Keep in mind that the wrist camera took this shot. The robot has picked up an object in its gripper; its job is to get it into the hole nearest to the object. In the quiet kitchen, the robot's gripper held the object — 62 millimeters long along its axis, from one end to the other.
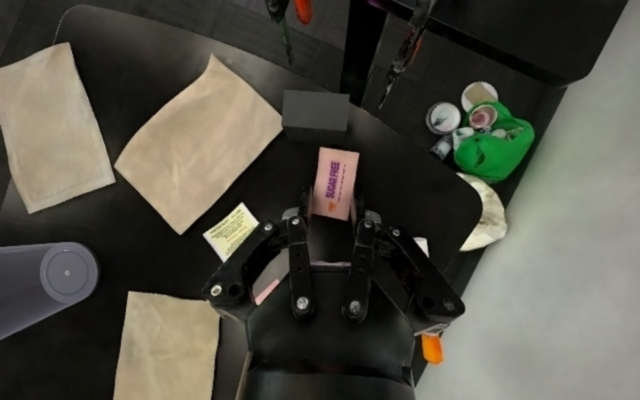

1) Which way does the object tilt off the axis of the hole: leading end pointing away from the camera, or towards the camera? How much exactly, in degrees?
1° towards
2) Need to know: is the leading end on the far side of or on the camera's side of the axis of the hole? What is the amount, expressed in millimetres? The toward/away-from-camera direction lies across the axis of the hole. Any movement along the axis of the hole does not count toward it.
Hard to tell from this view: somewhere between 2 mm to the camera's side and 9 mm to the far side. I'd look again from closer, or from another side.
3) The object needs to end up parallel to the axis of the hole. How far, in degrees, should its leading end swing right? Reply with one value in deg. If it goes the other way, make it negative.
-4
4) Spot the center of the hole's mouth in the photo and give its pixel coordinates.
(313, 130)
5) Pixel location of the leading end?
(339, 149)
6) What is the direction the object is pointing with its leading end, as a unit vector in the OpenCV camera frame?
[0.16, -0.99, -0.02]
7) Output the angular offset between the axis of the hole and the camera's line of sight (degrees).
72
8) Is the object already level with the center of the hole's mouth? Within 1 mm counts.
No
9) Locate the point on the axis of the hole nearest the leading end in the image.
(312, 145)
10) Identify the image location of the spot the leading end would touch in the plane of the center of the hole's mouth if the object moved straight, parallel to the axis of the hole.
(340, 134)
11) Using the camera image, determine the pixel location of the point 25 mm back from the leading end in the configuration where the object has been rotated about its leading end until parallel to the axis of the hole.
(337, 177)
